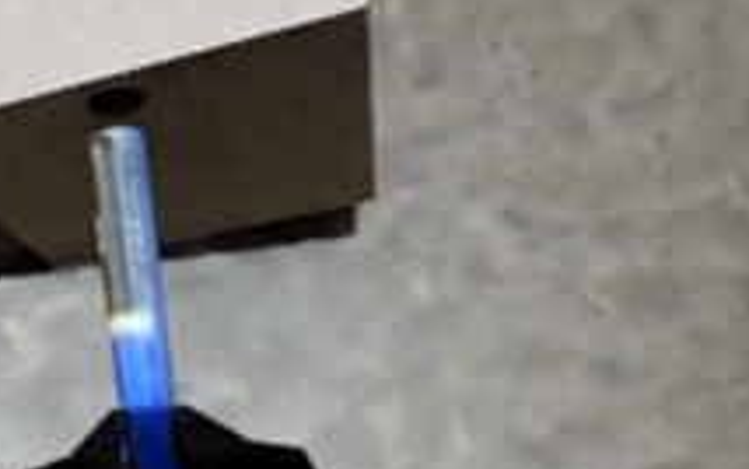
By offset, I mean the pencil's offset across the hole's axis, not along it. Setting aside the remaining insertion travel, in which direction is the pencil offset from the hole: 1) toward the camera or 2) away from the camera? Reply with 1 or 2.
1
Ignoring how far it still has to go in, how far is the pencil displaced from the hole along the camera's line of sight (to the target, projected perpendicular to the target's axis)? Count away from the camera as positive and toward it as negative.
-4 mm
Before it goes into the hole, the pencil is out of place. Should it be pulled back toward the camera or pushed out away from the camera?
Pushed out
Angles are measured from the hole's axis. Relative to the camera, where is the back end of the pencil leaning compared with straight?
Away from the camera
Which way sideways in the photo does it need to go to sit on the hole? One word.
right
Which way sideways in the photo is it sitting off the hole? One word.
left
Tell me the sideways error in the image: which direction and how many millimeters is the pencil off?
Left, 1 mm
